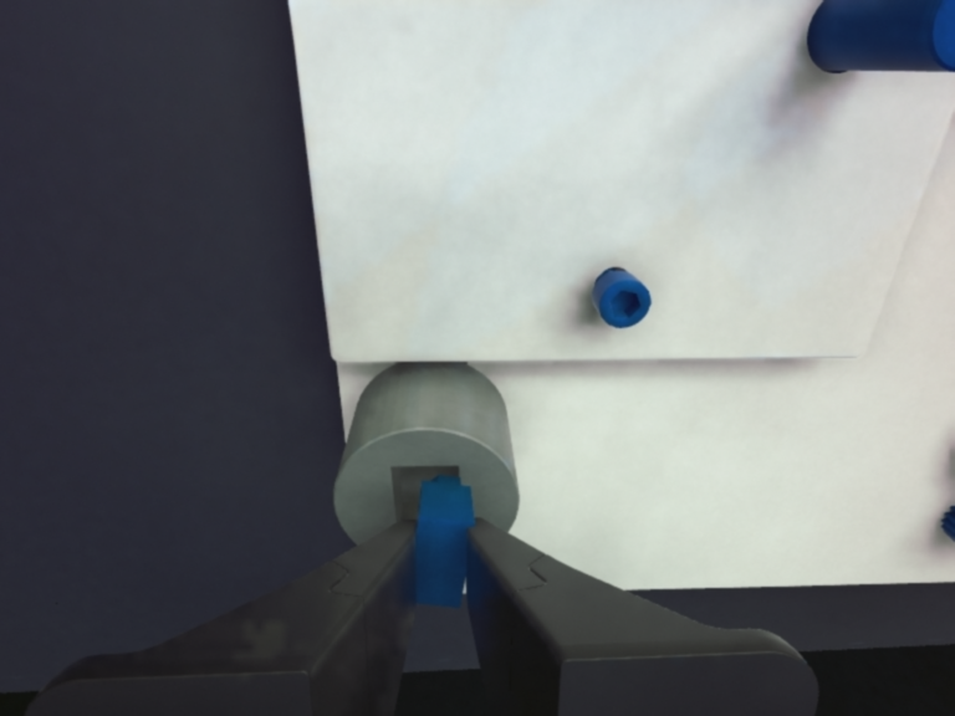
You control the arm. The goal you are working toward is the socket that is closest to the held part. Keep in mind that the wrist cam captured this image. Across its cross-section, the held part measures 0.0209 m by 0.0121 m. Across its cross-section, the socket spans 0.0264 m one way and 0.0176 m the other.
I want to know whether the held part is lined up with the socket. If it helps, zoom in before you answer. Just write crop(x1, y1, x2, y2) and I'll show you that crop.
crop(330, 410, 580, 660)
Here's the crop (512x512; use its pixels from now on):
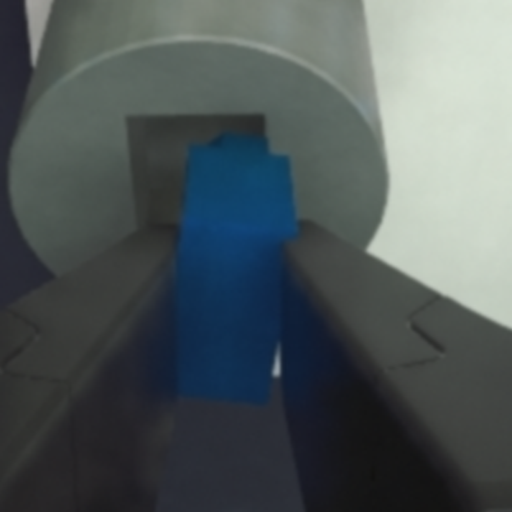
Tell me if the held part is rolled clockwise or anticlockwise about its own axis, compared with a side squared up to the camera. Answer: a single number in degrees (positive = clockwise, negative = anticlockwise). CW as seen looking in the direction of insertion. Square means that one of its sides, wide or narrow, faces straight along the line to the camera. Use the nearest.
8.5
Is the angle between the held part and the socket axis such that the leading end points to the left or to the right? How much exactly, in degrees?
left, 0.4 deg
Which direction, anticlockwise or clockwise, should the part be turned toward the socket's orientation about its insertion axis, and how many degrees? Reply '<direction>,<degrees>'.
anticlockwise,9.9
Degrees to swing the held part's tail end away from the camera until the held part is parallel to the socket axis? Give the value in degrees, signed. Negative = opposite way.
15.0
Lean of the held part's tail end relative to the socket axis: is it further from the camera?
no
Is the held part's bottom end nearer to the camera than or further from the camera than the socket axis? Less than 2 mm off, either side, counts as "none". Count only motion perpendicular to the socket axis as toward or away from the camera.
nearer
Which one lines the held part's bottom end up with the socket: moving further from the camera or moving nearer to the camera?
further
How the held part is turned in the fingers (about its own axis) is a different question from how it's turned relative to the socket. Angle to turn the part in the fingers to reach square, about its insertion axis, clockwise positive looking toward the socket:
-9.3°
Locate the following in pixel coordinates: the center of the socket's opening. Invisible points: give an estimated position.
[199, 194]
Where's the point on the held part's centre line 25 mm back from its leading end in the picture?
[227, 307]
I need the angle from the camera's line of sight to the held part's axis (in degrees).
27.8 deg
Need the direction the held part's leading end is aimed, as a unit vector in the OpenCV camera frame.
[-0.06, -0.23, 0.97]
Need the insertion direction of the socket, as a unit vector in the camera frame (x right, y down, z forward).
[-0.04, -0.47, 0.88]
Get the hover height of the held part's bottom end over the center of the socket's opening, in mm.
2.7 mm
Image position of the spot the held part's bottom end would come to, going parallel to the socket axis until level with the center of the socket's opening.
[228, 179]
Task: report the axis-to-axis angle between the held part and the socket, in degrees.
15.0 deg
